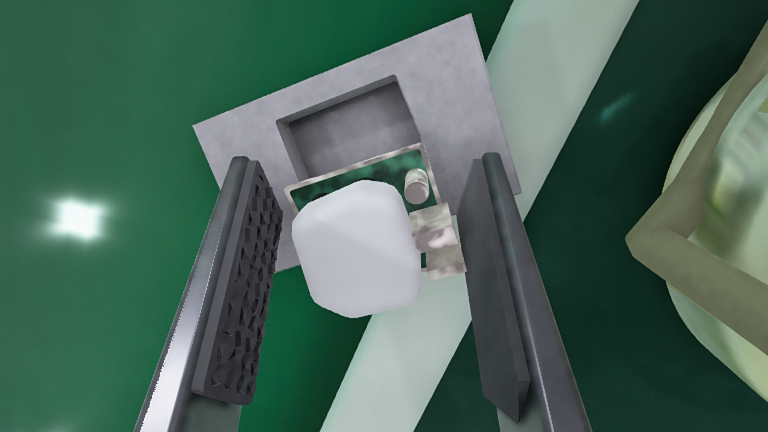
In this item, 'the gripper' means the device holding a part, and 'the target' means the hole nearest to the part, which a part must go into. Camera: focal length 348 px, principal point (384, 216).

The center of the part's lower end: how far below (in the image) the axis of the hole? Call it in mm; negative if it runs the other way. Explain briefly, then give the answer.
Leading end at (376, 223), hole at (356, 155)
Gap along the axis ≈ 17.4 mm
Pushed straight in, it lands at (381, 212)
Its miss has a component of 56.6 px down in the image
Scale that way ≈ 2.96 px/mm
Offset = 56.6 / 2.96 = 19.1 mm
Answer: 19.1
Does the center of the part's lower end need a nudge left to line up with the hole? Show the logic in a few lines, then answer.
Leading end at (376, 223), hole at (356, 155)
Gap along the axis ≈ 17.4 mm
Pushed straight in, it lands at (381, 212)
Its miss has a component of 24.5 px right
Scale that way ≈ 2.94 px/mm
Offset = 24.5 / 2.94 = 8.3 mm
Answer: yes
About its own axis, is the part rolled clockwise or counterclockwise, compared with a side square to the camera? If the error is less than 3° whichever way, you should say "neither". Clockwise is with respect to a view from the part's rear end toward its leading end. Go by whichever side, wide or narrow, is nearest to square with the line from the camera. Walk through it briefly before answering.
Across its leading end, its midline runs from (312, 242) to (447, 203)
Square to the camera, that would run from (305, 207) to (447, 239)
So it's rolled about 31° counterclockwise
Answer: counterclockwise
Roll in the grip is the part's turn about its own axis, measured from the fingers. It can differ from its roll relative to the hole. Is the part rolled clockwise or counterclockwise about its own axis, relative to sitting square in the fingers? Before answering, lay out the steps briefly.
Across its leading end, its midline runs from (312, 242) to (447, 203)
Square in the fingers, that would run from (305, 221) to (450, 225)
So it's rolled about 19° counterclockwise
Answer: counterclockwise
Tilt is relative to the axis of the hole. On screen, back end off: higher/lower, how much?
Lower, 13°
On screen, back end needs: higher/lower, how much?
Higher, 13°
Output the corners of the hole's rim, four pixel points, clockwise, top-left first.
(274, 120), (400, 71), (438, 189), (318, 230)
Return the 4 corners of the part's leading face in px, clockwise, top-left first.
(284, 186), (428, 138), (464, 258), (336, 291)
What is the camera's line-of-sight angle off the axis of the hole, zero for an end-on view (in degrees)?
9°
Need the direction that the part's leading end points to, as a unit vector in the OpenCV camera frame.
[0.08, -0.42, 0.91]
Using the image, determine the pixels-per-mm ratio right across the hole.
3.0
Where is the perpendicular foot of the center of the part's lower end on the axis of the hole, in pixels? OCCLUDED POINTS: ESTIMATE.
(347, 157)
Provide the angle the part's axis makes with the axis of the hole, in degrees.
13°
